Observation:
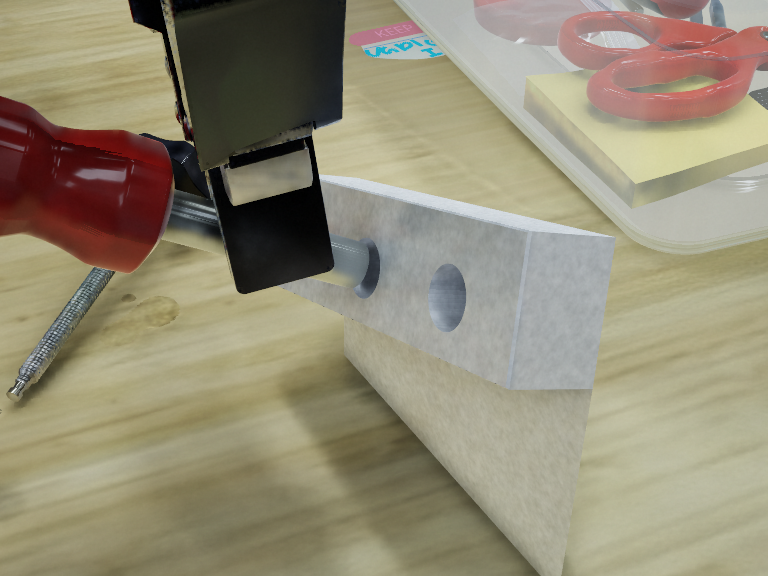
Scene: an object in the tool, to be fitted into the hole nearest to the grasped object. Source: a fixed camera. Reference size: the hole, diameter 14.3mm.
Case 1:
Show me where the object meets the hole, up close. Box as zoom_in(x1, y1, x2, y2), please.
zoom_in(300, 180, 410, 290)
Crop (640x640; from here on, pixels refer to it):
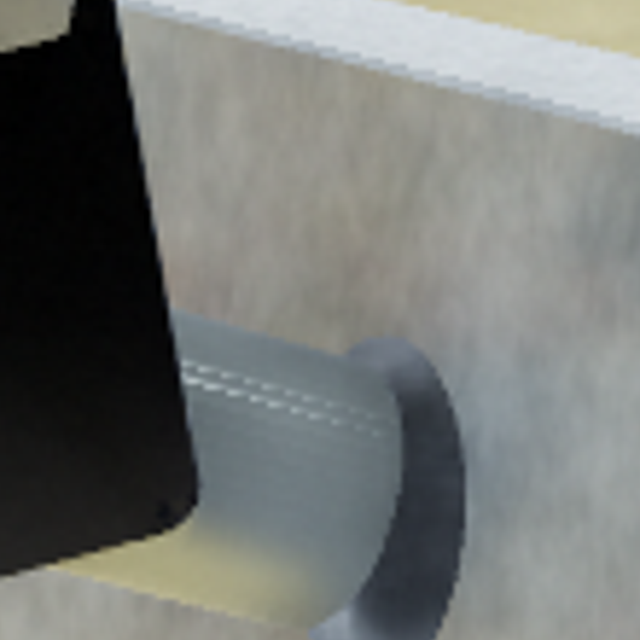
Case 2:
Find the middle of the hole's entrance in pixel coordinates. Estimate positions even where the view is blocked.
(376, 512)
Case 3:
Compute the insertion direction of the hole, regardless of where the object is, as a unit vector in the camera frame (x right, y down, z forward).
[0.86, 0.04, 0.50]
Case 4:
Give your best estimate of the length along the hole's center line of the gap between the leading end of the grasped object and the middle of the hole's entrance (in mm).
2.1 mm
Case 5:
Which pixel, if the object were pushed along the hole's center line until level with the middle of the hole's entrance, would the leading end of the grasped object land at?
(385, 502)
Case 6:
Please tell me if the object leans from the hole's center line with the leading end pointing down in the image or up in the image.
down
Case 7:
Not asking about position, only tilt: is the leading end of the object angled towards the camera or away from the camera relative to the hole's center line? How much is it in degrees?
towards, 3°
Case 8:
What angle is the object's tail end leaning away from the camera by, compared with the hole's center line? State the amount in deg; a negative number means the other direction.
3
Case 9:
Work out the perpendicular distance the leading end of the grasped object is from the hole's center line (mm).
0.8 mm
